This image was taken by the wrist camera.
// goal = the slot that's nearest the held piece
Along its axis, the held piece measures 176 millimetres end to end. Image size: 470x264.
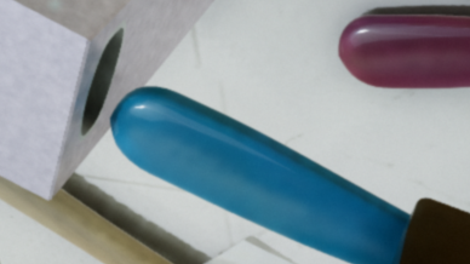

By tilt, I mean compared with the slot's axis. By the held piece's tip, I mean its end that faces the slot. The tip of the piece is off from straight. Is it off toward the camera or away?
away

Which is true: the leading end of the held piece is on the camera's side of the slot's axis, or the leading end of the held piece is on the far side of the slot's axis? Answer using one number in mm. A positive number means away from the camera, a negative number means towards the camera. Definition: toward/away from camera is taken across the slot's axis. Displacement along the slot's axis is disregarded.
7.2

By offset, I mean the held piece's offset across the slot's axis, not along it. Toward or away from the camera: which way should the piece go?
Toward the camera
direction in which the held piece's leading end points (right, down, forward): [-0.89, -0.45, 0.04]
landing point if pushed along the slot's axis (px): x=99, y=104
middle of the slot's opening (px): x=100, y=85
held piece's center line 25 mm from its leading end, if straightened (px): x=223, y=169
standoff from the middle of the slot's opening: 3.4 mm
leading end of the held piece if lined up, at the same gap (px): x=116, y=93
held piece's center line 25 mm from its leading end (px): x=223, y=167
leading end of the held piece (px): x=114, y=112
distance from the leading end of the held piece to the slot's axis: 8.1 mm
